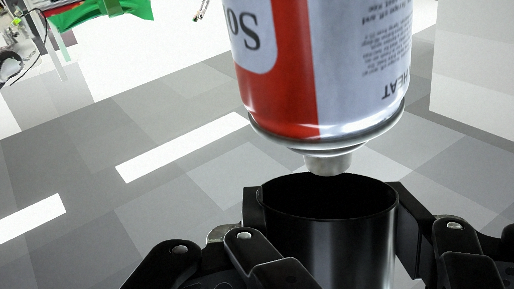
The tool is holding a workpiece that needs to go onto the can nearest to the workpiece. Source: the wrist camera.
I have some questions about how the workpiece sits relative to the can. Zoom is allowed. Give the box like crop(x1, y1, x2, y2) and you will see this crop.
crop(250, 89, 450, 289)
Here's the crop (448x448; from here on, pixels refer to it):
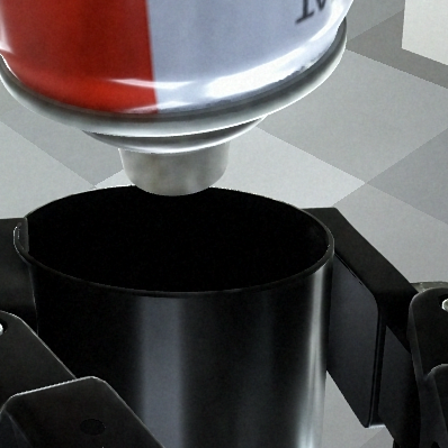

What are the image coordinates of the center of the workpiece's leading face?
(169, 229)

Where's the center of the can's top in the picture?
(176, 166)

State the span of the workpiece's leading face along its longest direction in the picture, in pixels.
319

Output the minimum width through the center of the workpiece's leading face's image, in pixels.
111

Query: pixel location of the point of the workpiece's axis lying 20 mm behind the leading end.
(168, 338)

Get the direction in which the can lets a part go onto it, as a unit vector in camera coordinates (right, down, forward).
[-0.16, -0.82, -0.55]

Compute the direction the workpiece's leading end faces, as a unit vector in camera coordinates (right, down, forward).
[-0.03, -0.97, -0.23]

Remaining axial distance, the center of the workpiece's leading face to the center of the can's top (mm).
13 mm

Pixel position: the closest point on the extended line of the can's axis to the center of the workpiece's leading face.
(180, 227)

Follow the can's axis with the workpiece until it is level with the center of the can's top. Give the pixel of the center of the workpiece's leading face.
(163, 168)

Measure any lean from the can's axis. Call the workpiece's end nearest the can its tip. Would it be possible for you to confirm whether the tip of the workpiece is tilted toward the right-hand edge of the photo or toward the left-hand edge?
It is tilted toward the right-hand edge.

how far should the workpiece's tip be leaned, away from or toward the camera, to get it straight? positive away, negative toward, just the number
-21°

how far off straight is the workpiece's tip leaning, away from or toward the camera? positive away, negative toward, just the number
+21°

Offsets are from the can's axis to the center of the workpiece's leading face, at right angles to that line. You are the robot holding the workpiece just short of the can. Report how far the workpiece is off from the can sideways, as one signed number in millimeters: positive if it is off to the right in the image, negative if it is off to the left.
-2 mm

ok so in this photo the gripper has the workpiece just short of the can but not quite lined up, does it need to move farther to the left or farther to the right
farther to the right
